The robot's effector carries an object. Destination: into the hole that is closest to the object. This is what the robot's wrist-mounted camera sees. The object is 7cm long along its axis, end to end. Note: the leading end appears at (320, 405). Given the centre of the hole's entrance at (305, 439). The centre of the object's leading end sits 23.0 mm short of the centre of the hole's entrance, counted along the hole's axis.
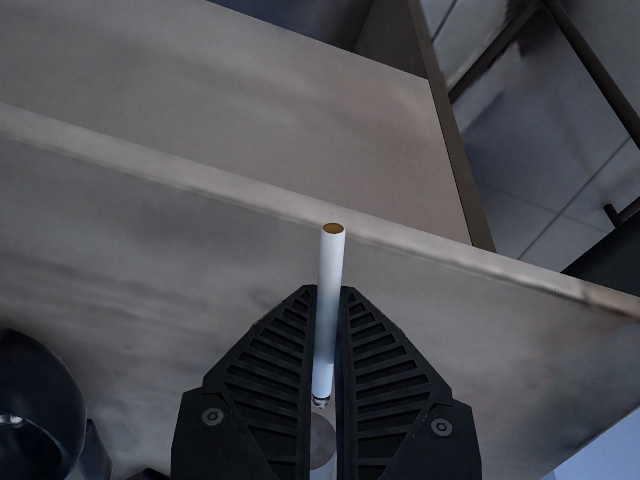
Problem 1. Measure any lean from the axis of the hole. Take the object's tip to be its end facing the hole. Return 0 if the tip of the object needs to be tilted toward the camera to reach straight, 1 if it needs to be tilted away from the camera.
1

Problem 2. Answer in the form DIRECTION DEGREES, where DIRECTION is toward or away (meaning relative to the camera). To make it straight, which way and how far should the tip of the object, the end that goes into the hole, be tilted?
away 8

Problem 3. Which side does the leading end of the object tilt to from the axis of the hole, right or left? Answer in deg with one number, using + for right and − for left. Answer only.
+1
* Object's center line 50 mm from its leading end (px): (328, 287)
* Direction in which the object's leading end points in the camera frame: [-0.05, 0.83, 0.55]
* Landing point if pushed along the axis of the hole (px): (316, 440)
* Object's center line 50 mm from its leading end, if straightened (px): (331, 304)
